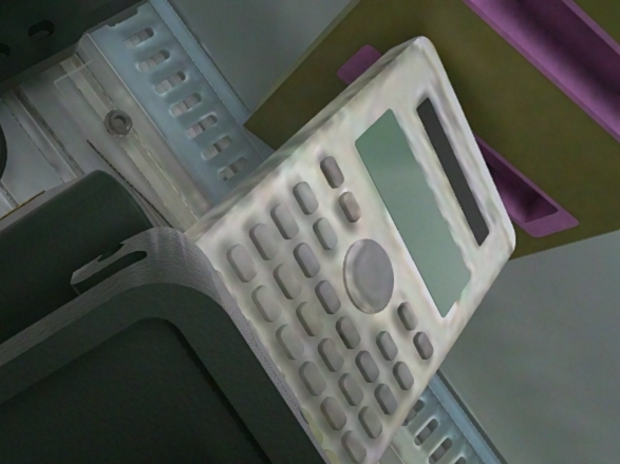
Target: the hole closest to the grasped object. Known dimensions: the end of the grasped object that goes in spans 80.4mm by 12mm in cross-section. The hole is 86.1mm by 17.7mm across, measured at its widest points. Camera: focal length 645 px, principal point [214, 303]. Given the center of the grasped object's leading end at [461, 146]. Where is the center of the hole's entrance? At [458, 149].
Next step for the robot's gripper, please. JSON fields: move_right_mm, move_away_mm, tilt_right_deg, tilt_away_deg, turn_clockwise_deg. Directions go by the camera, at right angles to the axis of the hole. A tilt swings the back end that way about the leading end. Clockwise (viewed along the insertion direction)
{"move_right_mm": -0.3, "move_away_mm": 15.4, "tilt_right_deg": 8, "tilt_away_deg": 18, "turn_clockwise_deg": -16}
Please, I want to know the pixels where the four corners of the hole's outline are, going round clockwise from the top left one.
[355, 86], [384, 62], [560, 211], [522, 224]
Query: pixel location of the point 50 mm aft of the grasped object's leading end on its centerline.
[395, 224]
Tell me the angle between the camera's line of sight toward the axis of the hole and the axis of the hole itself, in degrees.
50.8°
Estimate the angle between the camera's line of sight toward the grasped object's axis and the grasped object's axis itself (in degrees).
33.8°
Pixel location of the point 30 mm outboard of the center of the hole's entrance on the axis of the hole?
[427, 212]
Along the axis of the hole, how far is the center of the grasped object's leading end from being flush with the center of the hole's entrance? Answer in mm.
11.0 mm
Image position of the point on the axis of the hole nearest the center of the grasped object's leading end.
[447, 171]
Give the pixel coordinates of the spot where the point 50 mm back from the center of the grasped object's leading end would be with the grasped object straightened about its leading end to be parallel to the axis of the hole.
[402, 264]
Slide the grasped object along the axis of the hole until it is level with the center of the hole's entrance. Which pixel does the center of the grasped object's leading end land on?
[472, 122]
